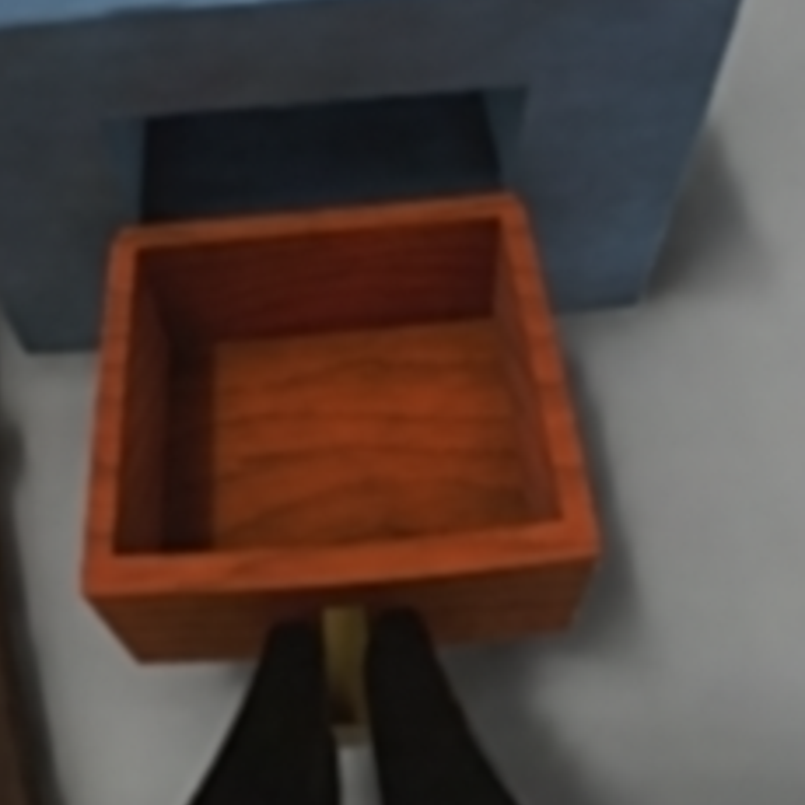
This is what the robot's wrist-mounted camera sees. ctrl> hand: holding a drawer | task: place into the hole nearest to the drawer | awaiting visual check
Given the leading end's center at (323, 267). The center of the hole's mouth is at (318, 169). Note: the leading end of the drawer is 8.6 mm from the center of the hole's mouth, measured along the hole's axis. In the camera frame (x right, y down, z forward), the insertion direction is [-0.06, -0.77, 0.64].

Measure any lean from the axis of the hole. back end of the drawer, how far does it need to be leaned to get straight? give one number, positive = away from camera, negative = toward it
+5.0°

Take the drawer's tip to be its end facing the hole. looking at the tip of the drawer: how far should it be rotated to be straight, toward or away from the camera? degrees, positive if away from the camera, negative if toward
-5.0°

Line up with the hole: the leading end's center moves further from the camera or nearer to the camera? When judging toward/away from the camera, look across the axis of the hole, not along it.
Nearer

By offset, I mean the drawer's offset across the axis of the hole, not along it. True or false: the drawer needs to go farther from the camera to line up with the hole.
False
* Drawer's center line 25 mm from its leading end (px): (333, 423)
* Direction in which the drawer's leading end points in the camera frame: [-0.05, -0.71, 0.70]
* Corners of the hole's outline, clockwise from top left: (97, 119), (529, 84), (509, 212), (137, 242)
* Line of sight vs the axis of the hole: 50.6°
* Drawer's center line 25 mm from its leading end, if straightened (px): (335, 431)
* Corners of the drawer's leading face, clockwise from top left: (117, 225), (516, 189), (505, 302), (155, 333)
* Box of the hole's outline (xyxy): [97, 84, 529, 242]
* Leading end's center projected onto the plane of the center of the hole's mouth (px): (319, 218)
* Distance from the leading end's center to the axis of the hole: 10.9 mm
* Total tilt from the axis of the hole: 5.0°
